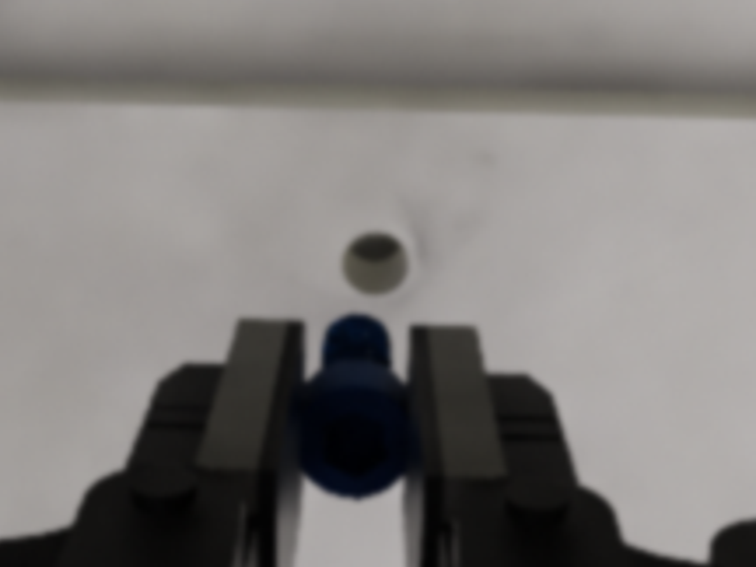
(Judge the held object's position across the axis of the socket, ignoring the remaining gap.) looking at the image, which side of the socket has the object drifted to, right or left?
left
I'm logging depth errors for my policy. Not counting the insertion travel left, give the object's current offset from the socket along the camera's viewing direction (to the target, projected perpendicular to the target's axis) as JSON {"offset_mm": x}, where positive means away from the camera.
{"offset_mm": -2}
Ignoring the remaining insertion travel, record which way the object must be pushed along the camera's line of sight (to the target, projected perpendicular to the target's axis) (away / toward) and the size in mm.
Away, 2 mm
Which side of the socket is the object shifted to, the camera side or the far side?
The camera side, 2 mm.
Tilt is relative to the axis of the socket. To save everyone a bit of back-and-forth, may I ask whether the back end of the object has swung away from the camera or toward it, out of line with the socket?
Toward
